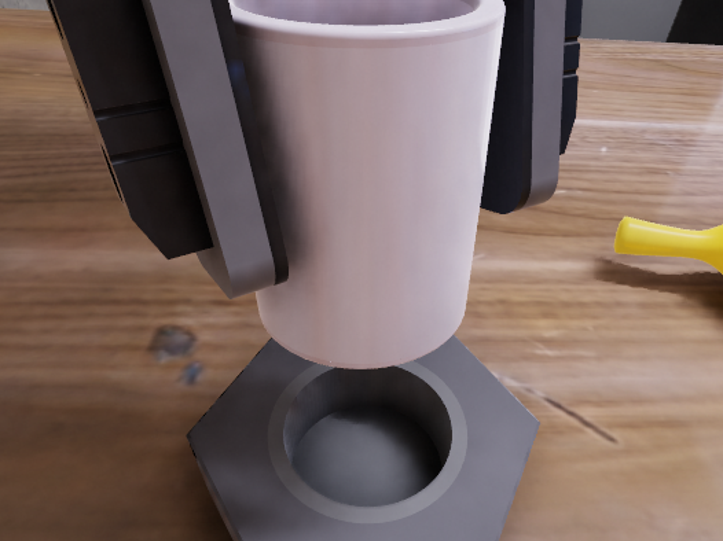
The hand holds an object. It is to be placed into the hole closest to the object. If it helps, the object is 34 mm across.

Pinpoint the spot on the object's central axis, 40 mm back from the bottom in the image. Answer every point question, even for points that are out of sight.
(357, 31)
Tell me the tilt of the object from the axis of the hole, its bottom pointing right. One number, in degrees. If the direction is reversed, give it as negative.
2
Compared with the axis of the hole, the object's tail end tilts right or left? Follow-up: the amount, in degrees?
left, 2°
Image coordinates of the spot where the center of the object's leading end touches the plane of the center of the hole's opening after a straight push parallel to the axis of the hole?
(360, 416)
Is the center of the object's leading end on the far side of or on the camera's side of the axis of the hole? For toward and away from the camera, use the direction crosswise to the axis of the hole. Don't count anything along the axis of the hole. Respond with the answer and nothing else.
far side
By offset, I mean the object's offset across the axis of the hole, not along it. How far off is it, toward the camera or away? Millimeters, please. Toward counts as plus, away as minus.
-2.7 mm
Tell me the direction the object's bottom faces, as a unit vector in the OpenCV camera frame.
[-0.02, 0.76, 0.65]
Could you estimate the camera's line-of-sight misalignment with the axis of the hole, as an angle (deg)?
33°
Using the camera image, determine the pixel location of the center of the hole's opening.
(368, 427)
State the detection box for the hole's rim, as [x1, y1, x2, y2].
[283, 362, 451, 507]
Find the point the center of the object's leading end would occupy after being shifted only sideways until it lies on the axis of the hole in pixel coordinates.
(373, 310)
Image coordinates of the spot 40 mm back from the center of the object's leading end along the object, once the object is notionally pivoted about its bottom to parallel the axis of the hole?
(368, 44)
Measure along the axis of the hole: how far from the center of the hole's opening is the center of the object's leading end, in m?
0.0348 m
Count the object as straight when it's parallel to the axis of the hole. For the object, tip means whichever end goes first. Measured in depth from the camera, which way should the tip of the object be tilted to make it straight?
Away from the camera
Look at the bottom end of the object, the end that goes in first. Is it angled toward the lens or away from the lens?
toward
